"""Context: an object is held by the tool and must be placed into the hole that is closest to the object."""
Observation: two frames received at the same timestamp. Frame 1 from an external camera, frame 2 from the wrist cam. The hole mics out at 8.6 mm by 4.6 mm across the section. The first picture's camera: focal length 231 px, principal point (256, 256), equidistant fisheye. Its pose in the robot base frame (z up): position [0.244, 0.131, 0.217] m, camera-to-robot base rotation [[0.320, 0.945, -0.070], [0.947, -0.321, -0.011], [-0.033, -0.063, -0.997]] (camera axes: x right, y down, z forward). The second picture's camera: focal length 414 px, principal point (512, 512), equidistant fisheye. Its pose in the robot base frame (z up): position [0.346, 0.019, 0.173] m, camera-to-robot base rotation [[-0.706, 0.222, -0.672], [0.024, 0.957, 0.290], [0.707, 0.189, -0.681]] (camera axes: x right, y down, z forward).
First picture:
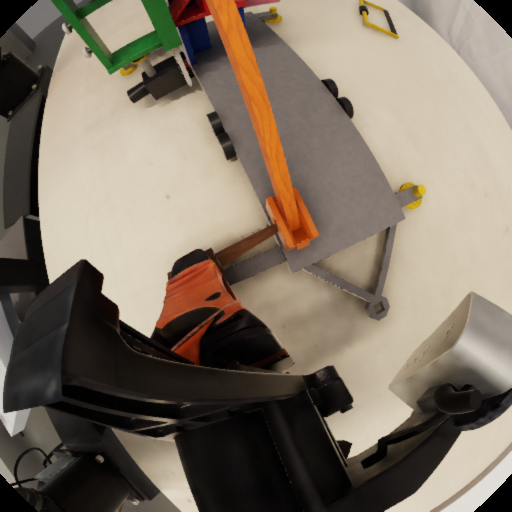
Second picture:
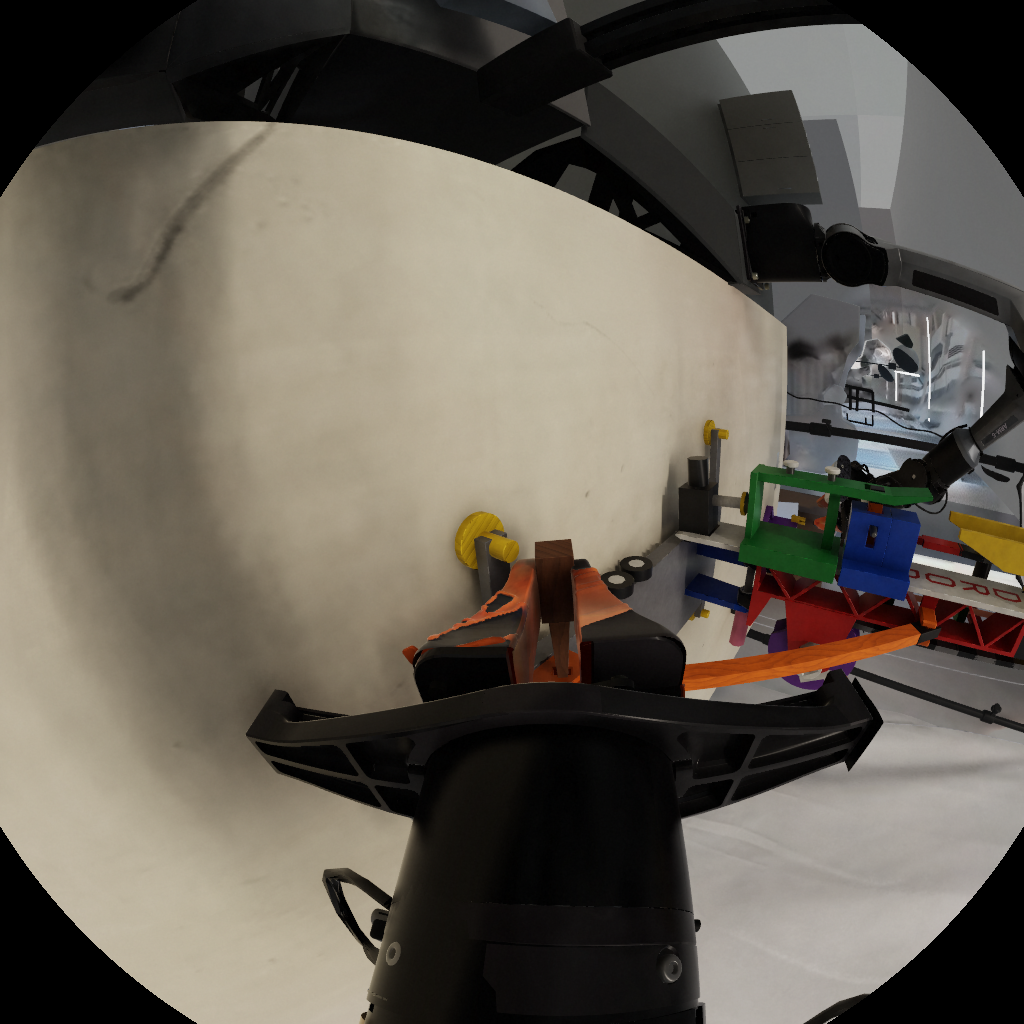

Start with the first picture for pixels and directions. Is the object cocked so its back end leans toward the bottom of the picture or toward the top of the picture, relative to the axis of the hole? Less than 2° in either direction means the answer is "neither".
Down
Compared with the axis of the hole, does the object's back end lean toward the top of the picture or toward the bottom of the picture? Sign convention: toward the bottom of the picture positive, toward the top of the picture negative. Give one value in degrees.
5
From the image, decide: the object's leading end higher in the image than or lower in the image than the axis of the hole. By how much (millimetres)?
2.5 mm lower
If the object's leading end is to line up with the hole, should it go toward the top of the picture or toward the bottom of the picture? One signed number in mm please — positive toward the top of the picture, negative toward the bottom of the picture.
2.5
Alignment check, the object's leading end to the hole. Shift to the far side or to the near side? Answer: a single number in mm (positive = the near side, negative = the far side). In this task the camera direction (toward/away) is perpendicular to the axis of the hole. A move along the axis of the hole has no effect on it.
-3.2
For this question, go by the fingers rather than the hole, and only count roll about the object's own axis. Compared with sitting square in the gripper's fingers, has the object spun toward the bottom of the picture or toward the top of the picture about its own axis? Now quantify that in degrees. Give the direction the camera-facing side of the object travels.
3° up
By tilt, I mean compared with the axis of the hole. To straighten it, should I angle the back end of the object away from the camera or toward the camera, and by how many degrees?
Away from the camera, 5 degrees
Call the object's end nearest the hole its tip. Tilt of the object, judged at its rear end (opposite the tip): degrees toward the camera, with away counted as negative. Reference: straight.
5°
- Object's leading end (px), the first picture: (276, 227)
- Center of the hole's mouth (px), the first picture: (275, 223)
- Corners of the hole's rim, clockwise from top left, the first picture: (272, 216), (275, 220), (278, 230), (276, 226)
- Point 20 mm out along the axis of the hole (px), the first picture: (246, 236)
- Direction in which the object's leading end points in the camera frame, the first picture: [0.87, -0.49, 0.06]
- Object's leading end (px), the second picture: (562, 674)
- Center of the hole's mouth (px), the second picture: (562, 671)
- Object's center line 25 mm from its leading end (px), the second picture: (560, 638)
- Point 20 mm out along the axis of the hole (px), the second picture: (560, 639)
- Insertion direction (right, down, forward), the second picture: [0.11, 0.93, 0.35]
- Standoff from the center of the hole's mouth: 1.2 mm
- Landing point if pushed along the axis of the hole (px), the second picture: (562, 676)
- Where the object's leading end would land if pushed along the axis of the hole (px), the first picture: (278, 227)
